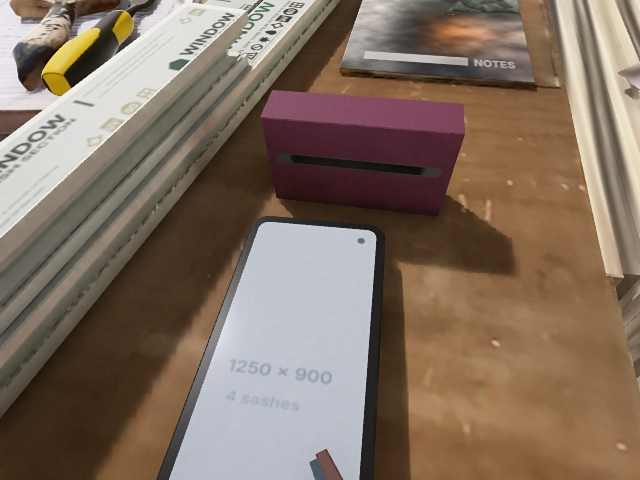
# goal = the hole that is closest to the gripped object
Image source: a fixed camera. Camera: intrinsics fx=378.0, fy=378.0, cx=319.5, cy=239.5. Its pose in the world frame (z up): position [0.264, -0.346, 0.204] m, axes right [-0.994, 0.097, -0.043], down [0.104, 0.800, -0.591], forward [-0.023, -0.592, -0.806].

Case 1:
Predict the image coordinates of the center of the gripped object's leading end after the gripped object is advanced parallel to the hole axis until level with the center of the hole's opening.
(327, 187)
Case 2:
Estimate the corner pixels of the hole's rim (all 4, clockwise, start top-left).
(289, 154), (425, 167), (423, 175), (291, 162)
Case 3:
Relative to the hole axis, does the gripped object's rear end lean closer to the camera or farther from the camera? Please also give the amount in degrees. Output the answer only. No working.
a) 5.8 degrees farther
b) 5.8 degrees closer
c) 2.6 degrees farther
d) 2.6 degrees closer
b
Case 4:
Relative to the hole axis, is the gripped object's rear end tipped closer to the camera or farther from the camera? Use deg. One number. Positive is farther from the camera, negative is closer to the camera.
-5.8
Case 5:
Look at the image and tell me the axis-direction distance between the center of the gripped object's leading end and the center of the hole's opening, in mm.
30.2
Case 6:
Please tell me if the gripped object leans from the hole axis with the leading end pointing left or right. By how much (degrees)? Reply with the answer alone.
1.5 degrees left
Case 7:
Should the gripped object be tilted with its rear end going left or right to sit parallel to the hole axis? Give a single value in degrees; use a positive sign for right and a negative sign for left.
-1.5
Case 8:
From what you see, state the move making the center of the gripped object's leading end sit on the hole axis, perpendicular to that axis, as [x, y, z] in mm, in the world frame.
[-17.6, 5.2, 23.2]
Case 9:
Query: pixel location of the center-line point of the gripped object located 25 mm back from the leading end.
(313, 252)
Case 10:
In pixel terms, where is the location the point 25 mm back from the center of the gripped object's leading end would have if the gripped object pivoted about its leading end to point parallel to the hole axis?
(311, 254)
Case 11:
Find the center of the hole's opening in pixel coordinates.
(355, 164)
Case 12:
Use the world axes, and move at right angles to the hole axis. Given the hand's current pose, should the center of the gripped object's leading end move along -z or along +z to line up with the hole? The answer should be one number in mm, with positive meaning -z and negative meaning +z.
-23.2
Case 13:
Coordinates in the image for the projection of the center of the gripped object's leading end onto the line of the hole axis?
(348, 200)
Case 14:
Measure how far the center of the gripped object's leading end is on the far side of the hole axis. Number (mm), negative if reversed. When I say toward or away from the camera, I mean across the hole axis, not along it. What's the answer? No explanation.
25.8
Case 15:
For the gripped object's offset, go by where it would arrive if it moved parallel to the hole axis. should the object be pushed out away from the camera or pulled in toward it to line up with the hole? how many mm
pulled in toward the camera, 25.8 mm
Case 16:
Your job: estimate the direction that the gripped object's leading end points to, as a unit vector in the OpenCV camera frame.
[0.15, -0.74, 0.65]
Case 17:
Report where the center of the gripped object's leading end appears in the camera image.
(319, 222)
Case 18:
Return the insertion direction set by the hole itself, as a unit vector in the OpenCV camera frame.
[0.19, -0.80, 0.57]
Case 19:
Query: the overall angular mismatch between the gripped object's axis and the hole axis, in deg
6.0
